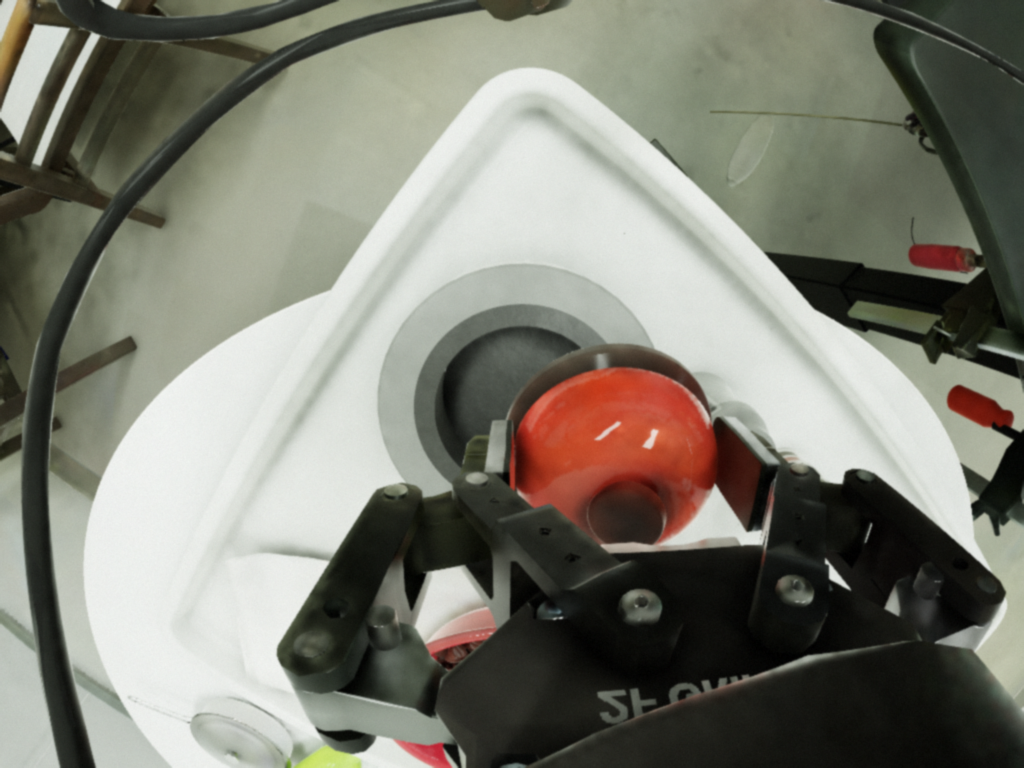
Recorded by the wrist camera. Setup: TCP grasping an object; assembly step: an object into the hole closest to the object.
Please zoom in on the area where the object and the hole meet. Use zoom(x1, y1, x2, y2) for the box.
zoom(330, 100, 880, 650)
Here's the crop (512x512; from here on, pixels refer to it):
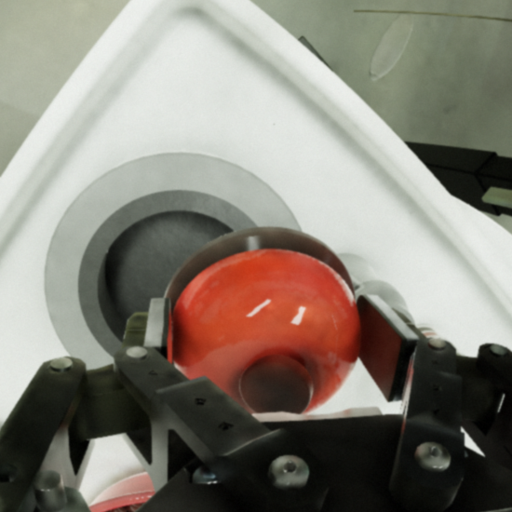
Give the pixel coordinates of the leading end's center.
[259, 313]
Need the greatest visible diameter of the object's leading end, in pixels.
192
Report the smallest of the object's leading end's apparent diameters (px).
153
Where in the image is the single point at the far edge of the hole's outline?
[199, 361]
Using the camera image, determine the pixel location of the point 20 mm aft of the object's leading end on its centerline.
[267, 348]
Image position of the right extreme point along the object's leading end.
[352, 292]
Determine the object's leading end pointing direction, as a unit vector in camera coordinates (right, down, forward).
[0.02, -0.52, 0.86]
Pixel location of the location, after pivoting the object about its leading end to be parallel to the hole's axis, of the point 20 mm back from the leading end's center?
[270, 335]
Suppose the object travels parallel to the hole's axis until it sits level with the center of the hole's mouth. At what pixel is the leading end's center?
[242, 277]
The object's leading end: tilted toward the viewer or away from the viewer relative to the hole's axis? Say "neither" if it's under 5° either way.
toward
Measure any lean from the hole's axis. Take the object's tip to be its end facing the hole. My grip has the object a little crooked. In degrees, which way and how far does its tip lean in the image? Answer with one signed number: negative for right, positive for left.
-5.1°
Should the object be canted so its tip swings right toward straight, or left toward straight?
Left
